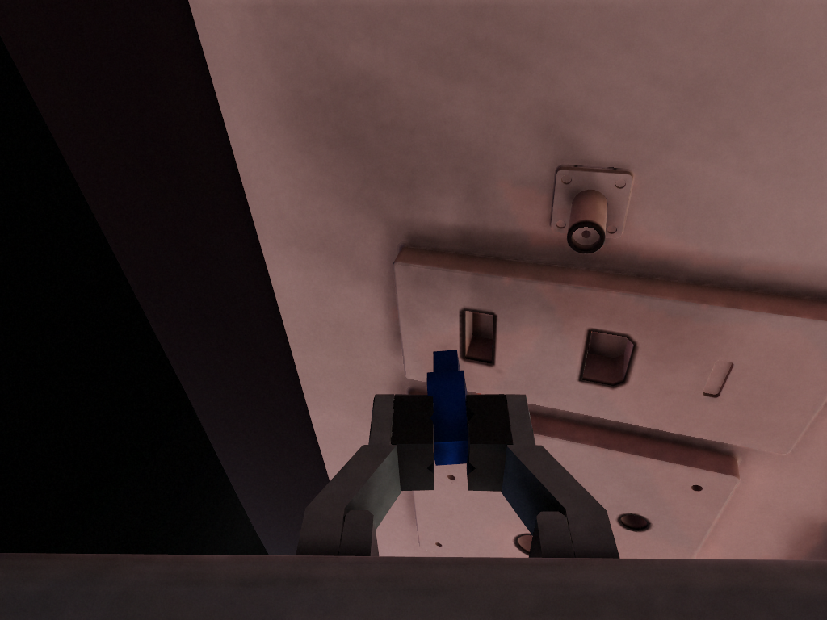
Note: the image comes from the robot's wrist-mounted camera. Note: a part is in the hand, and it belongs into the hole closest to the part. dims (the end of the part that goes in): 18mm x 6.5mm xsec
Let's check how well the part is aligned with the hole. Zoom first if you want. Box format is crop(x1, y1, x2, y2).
crop(320, 230, 550, 460)
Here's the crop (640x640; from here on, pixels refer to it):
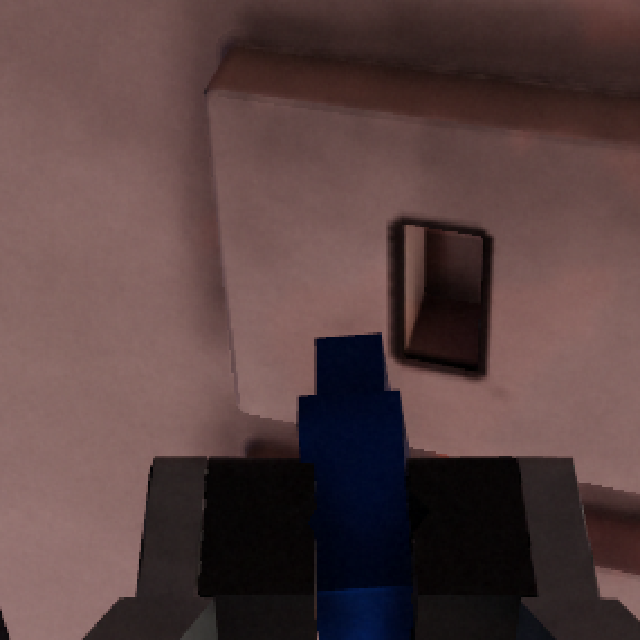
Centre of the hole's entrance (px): (440, 300)
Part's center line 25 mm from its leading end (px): (367, 612)
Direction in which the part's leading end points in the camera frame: [0.02, -0.66, 0.75]
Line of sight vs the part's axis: 48°
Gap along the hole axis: 18.6 mm
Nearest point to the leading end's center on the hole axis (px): (399, 427)
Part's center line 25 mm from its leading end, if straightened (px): (285, 604)
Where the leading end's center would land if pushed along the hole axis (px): (404, 272)
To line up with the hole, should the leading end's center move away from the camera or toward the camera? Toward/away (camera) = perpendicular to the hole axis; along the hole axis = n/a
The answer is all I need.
Away
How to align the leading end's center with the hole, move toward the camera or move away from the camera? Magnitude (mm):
Away, 2.2 mm
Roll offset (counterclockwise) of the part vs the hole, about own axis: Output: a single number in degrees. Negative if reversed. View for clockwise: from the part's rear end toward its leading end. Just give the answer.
6
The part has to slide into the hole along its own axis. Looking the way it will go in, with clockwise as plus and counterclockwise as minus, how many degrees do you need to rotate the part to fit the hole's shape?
+6°
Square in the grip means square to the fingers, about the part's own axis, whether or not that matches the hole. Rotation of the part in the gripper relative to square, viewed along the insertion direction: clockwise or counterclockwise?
Counterclockwise
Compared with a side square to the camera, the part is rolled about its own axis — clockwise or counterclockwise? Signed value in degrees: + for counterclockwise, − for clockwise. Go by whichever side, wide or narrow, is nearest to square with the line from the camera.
6
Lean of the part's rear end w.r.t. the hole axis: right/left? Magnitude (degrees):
Right, 16°
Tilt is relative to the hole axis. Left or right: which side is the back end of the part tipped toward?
Right
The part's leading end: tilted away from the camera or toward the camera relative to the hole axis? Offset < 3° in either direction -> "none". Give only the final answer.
Away
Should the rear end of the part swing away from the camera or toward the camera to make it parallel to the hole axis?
Away
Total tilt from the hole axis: 16°
